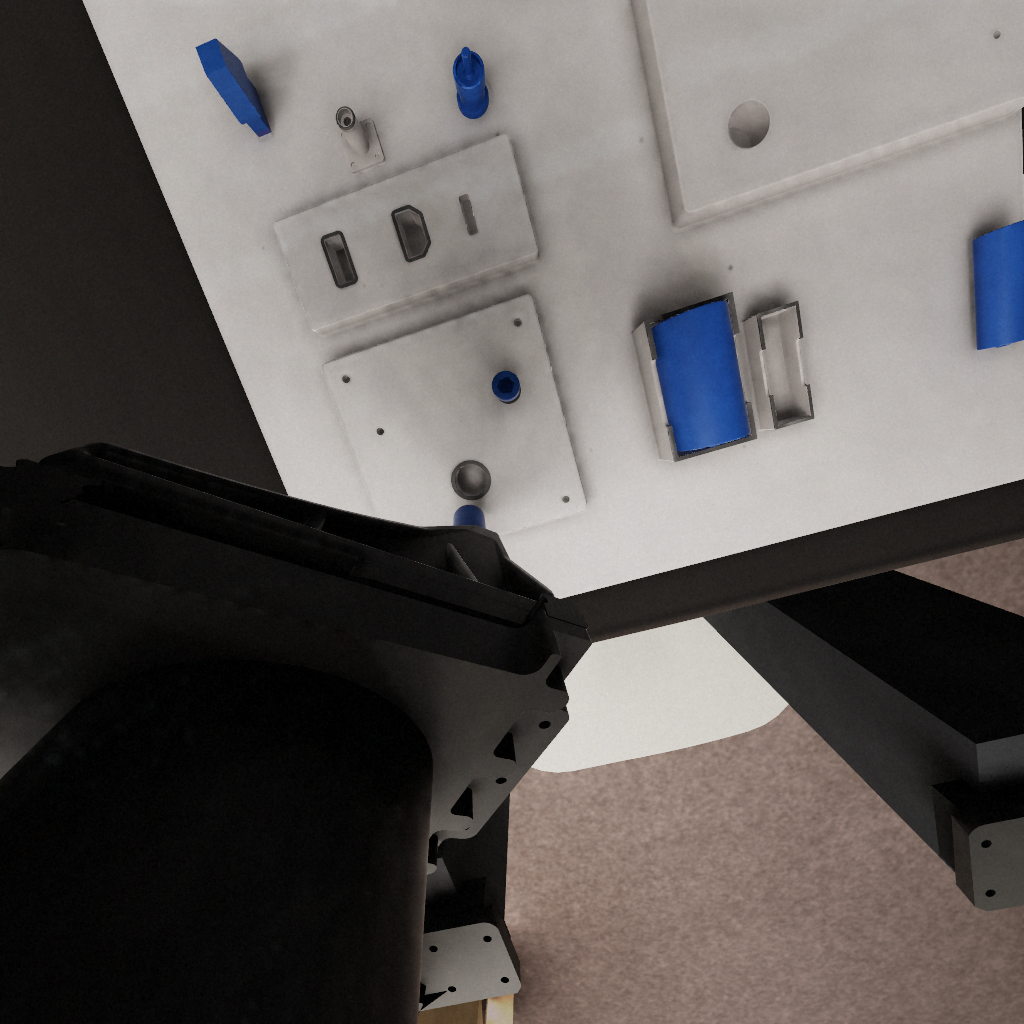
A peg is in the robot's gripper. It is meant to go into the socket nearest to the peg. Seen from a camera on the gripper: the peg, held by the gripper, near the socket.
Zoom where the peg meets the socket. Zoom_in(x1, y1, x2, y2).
zoom_in(390, 420, 560, 590)
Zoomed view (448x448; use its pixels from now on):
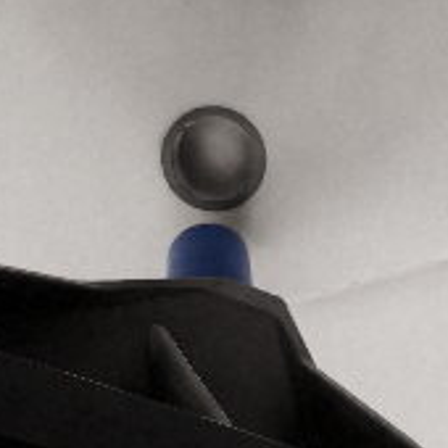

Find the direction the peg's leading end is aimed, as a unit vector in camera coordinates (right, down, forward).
[-0.12, -0.44, 0.89]

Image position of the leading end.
(208, 259)

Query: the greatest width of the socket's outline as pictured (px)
87 px

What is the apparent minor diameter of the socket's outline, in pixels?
83 px

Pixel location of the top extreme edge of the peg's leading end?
(207, 221)

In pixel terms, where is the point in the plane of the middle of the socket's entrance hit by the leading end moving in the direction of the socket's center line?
(216, 248)

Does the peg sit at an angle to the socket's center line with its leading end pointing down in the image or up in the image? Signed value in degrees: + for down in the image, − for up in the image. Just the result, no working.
-15

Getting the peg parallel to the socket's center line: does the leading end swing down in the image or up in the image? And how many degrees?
Down, 15°

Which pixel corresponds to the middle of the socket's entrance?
(213, 159)

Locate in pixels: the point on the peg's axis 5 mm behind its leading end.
(208, 271)

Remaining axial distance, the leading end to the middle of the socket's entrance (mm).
Can't tell exactly when looking along the axis: roughly 0 to 15 mm. A side view would settle it.

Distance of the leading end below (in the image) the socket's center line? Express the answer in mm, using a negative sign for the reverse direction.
18.1

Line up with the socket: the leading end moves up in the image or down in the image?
Up

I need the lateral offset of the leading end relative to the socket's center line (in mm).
18.1 mm
